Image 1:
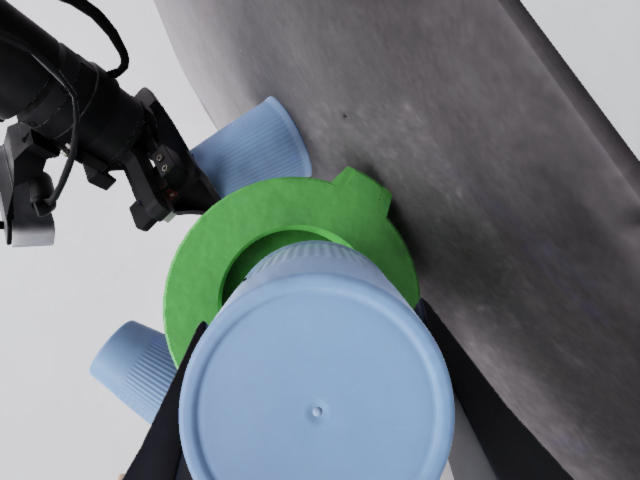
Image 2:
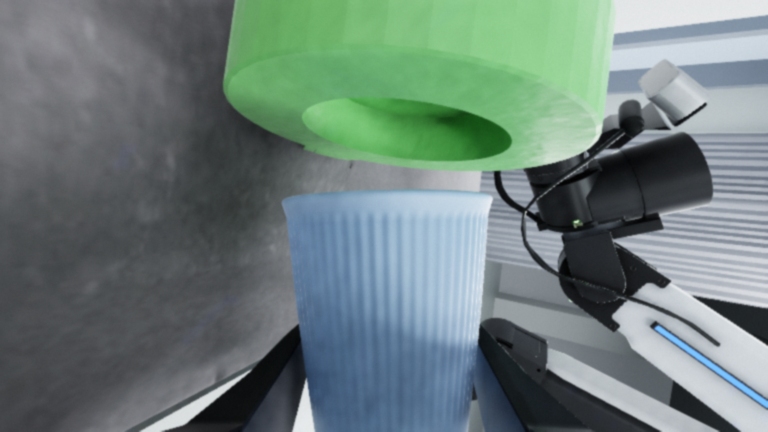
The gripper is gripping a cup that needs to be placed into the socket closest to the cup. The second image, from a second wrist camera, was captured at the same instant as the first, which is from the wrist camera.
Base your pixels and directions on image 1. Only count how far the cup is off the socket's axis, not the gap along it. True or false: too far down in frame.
True
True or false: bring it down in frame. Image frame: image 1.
False
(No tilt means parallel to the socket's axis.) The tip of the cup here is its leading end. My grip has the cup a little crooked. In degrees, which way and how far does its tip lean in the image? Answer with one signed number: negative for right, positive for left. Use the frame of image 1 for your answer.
-8.5°
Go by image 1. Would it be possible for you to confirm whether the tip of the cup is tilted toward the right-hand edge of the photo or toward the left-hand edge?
It is tilted toward the right-hand edge.
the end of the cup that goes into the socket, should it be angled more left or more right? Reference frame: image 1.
left
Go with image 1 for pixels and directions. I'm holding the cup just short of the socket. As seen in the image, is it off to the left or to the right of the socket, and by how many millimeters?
To the right, 4.9 mm
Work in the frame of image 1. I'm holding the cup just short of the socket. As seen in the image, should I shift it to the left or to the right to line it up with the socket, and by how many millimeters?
To the left, 4.9 mm
